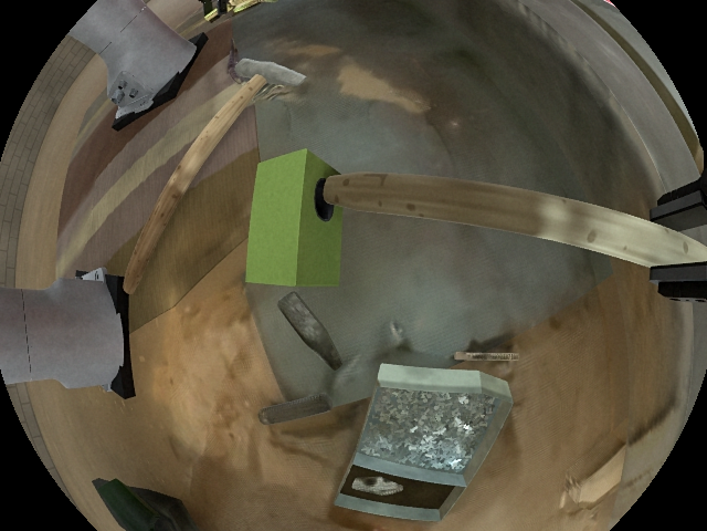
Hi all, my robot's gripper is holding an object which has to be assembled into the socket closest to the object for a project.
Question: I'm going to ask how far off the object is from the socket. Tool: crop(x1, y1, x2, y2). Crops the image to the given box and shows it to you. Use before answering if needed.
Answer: crop(300, 110, 490, 300)
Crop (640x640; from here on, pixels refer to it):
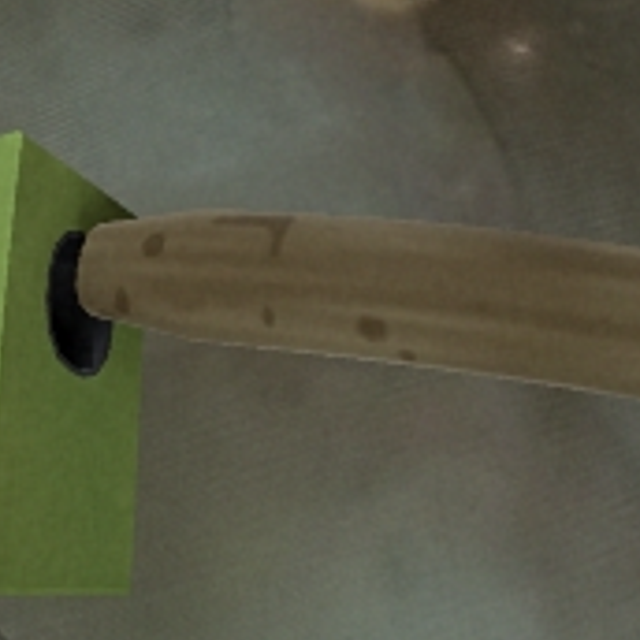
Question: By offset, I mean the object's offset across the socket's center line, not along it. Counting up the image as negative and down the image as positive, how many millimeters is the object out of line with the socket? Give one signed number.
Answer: -5 mm
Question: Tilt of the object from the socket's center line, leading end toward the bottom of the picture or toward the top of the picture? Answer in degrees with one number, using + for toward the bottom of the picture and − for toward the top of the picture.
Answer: -9
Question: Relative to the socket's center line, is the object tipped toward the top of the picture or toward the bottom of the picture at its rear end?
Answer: down
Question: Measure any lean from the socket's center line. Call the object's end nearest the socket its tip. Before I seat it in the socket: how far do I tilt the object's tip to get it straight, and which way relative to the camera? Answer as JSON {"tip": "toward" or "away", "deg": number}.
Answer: {"tip": "toward", "deg": 3}
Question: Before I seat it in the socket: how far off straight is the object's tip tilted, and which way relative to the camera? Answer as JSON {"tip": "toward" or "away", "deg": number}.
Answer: {"tip": "away", "deg": 3}
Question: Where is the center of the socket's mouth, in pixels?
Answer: (82, 303)
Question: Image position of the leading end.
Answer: (99, 270)
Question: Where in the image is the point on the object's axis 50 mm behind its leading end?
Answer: (393, 287)
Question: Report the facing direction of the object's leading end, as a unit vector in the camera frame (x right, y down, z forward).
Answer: [-0.88, -0.18, 0.45]
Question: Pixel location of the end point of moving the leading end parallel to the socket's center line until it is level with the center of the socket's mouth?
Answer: (81, 273)
